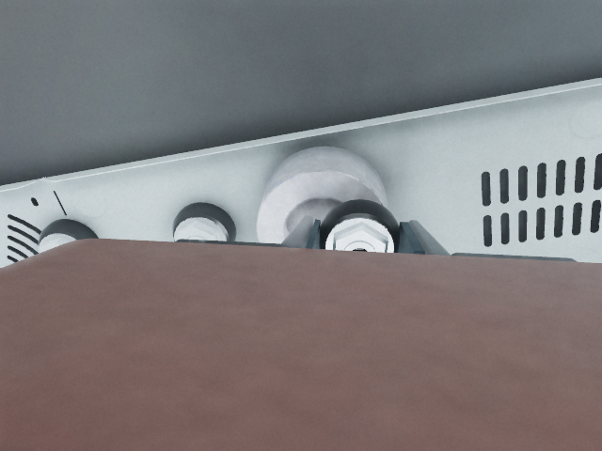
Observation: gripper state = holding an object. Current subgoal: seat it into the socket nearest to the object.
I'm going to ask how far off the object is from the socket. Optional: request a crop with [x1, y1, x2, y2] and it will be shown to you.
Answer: [160, 50, 460, 350]
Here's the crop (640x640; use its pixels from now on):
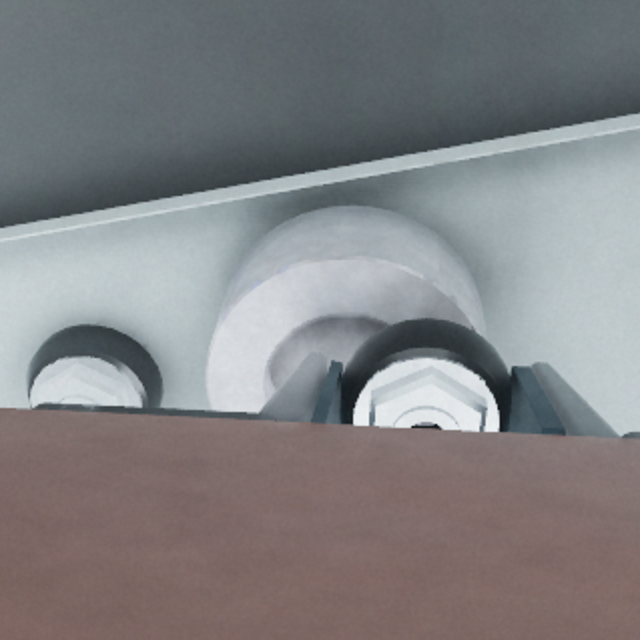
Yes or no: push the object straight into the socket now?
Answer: No. Tilt the object's rear end 3 degrees farther from the camera, pivoting on its leading end. Move the object 14.1 mm left and 7.3 mm farther from the camera. Then slide it straight in.
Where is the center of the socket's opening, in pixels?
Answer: x=347, y=388
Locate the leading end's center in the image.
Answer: x=425, y=396
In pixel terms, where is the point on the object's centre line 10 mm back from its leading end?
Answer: x=425, y=424
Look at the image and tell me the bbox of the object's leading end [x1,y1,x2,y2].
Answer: [339, 318, 512, 469]
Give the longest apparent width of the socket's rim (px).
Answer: 169 px
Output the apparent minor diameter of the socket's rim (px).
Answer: 144 px
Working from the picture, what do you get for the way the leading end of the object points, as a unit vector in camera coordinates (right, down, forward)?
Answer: [0.10, -0.45, 0.89]
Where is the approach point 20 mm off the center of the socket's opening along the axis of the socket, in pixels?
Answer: x=342, y=447
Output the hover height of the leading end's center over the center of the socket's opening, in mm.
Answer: 14.3 mm
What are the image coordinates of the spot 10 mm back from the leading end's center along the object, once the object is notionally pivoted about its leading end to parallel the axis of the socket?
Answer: x=426, y=427
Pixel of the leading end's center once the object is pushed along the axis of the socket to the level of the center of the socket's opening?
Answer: x=423, y=356
